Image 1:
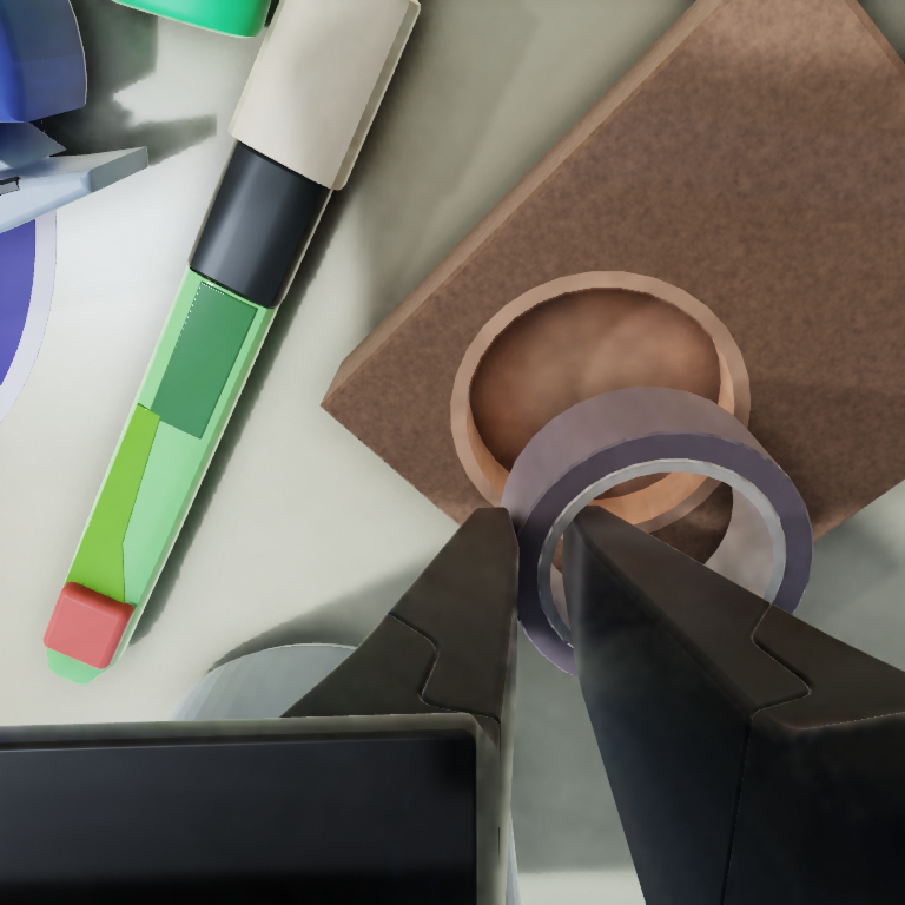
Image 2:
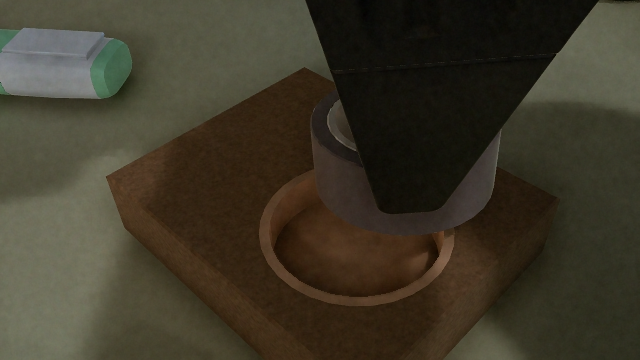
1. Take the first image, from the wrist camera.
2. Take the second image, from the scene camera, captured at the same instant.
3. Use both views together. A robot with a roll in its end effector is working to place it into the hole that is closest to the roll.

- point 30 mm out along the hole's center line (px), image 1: (620, 530)
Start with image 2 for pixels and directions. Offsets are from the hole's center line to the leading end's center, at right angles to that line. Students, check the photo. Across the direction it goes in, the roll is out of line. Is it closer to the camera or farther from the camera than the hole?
Farther
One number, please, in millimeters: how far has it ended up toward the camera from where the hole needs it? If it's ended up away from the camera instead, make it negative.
-5.8 mm
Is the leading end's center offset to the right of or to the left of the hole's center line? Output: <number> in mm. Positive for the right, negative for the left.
9.3
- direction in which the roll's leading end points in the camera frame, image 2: [0.07, 0.80, 0.60]
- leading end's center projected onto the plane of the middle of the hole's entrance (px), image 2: (400, 209)
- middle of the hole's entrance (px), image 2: (355, 225)
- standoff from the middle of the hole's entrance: 9.3 mm
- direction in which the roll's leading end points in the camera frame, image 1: [-0.03, -0.41, 0.91]
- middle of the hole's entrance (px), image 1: (598, 417)
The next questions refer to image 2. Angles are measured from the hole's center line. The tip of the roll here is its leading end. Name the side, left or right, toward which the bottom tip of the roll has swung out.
right
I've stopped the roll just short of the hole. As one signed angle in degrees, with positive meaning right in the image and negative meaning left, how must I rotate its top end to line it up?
3°
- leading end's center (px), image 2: (402, 177)
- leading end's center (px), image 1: (634, 512)
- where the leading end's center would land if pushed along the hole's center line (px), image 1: (626, 479)
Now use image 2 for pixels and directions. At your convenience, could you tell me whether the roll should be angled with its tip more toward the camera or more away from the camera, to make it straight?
Away
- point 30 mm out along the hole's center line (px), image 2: (358, 111)
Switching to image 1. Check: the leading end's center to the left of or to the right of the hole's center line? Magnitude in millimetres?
right, 2.1 mm
